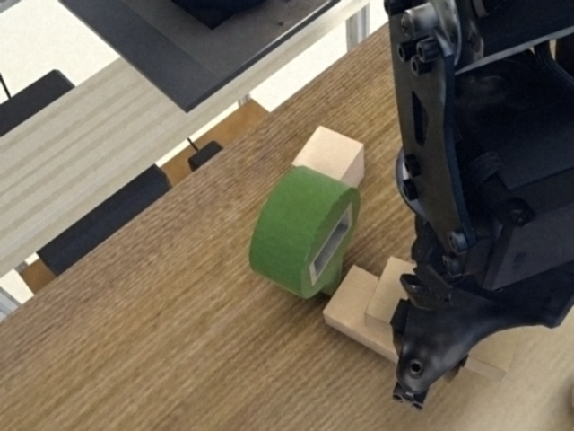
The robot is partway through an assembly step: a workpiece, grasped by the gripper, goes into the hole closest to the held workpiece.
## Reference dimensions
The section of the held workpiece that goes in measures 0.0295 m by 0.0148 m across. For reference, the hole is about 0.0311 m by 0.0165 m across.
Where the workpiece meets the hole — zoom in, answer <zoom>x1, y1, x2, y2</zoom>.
<zoom>234, 91, 574, 431</zoom>
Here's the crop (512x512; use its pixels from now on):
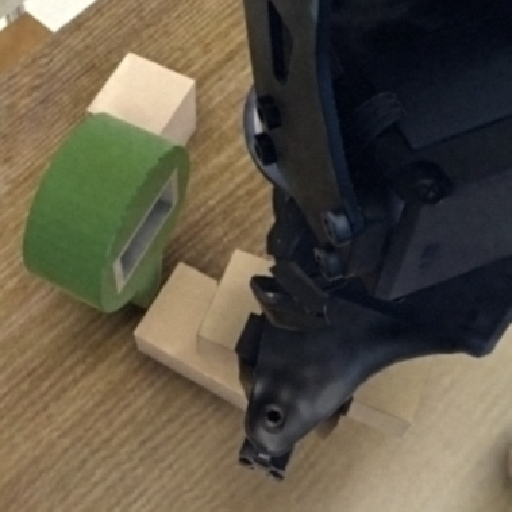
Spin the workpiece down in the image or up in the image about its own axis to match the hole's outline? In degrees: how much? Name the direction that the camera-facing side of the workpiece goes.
2° up
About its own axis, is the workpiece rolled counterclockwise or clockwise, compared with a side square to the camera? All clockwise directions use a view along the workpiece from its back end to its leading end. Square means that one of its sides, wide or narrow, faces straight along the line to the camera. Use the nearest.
Clockwise
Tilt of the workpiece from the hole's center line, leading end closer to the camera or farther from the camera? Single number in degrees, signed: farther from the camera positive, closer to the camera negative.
-2
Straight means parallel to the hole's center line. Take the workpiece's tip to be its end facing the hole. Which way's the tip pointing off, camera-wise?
Toward the camera.
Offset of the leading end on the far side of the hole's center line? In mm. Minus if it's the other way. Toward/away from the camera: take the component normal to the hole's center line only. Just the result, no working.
-5
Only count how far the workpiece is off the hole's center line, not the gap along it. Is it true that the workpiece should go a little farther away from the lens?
Yes
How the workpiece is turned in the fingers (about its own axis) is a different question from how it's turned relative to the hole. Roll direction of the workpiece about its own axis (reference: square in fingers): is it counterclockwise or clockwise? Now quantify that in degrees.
1° counterclockwise
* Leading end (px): (215, 300)
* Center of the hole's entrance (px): (147, 230)
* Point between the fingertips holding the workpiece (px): (315, 346)
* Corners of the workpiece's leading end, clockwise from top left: (234, 247), (234, 268), (196, 354), (195, 335)
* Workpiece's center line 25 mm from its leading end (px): (298, 333)
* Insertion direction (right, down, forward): [-0.85, -0.40, 0.35]
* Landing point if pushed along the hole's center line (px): (128, 258)
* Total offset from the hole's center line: 11 mm
